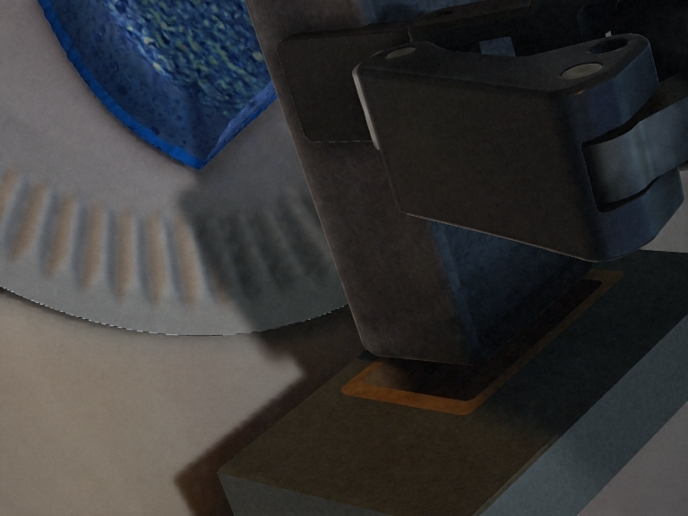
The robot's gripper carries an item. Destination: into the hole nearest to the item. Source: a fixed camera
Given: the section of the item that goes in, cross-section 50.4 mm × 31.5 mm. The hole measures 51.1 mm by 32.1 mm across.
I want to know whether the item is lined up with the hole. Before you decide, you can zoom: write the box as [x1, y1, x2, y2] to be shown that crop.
[288, 116, 688, 516]
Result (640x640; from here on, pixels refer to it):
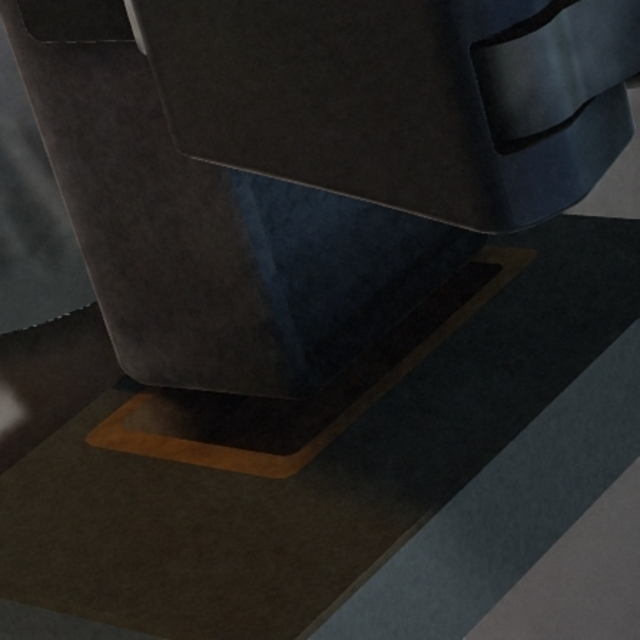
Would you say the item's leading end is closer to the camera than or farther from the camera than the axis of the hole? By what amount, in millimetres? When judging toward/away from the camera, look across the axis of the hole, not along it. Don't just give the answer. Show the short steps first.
Leading end at (317, 316), hole at (313, 345)
Gap along the axis ≈ 2.1 mm
Pushed straight in, it lands at (321, 329)
Its miss has a component of 12.6 px farther from the camera
Scale that way ≈ 3.16 px/mm
Offset = 12.6 / 3.16 = 4.0 mm
Answer: 4.0 mm farther
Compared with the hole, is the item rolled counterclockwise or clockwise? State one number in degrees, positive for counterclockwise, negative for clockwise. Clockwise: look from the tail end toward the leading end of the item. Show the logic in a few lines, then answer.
Across its leading end, its midline runs from (234, 310) to (405, 323)
Matched to the hole, that would run from (235, 309) to (404, 324)
So it's rolled about 1° counterclockwise
Answer: 1
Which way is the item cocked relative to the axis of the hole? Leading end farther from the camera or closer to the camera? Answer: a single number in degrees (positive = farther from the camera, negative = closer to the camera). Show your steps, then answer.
If it were straight, the item would be seen about 64° from end-on
It's seen about 66° from end-on
Its tail end leans 66 - 64 = 2° farther from the camera, so its leading end points closer to the camera
Answer: -2
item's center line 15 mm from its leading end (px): (288, 221)
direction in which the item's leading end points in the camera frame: [0.30, 0.89, 0.35]
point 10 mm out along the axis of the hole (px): (294, 282)
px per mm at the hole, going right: 7.2
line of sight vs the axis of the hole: 64°
